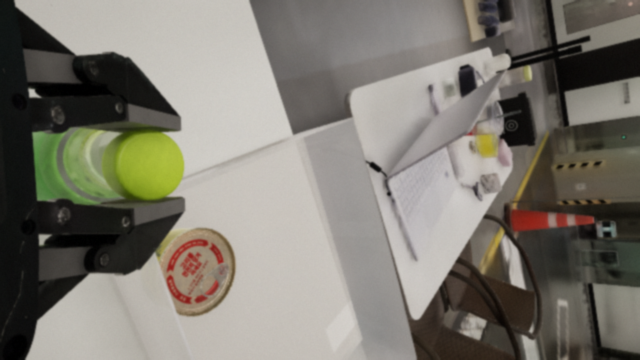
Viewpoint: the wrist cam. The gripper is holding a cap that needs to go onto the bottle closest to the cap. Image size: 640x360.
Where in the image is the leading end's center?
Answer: [139, 165]
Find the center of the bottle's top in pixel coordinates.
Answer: [129, 153]
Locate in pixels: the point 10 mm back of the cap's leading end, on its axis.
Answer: [150, 165]
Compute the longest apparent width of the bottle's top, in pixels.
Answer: 60
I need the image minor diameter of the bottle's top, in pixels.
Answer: 54
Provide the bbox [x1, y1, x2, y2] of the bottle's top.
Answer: [98, 125, 157, 181]
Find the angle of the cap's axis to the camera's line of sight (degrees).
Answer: 25
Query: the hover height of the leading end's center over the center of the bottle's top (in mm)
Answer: 12.7
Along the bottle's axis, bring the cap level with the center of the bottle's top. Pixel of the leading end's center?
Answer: [127, 168]
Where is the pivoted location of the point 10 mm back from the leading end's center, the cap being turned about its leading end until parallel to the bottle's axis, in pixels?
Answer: [149, 162]
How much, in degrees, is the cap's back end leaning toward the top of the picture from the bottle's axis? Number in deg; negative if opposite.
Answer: -6
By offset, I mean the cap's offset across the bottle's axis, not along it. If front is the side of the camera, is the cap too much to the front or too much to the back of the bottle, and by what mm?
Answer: Too much to the front, 3.6 mm.
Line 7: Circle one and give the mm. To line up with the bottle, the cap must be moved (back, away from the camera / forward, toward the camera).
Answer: Back, away from the camera, 3.6 mm
